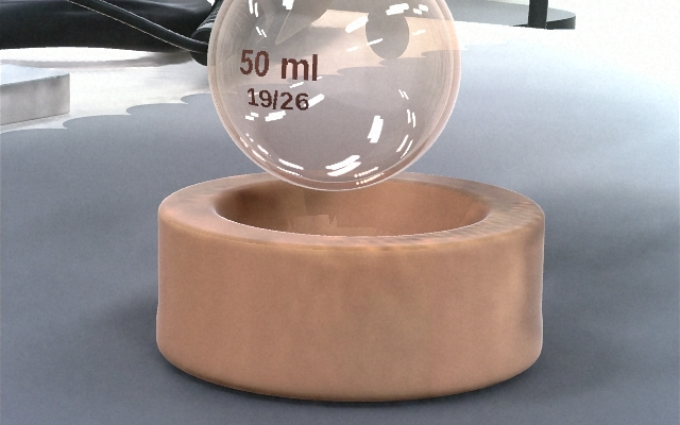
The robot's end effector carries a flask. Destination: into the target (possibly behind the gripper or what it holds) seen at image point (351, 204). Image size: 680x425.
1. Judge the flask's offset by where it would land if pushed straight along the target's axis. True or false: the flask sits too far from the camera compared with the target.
False

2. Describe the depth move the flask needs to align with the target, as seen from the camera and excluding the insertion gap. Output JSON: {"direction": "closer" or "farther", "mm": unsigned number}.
{"direction": "farther", "mm": 5}

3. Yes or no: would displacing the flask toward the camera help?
No

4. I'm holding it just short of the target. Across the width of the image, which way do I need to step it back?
To the right.

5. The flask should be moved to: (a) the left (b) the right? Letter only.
b

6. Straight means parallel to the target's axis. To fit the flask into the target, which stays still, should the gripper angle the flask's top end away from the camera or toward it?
Angle the top end 2 degrees away from the camera.

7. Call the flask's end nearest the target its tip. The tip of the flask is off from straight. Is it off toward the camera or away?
away
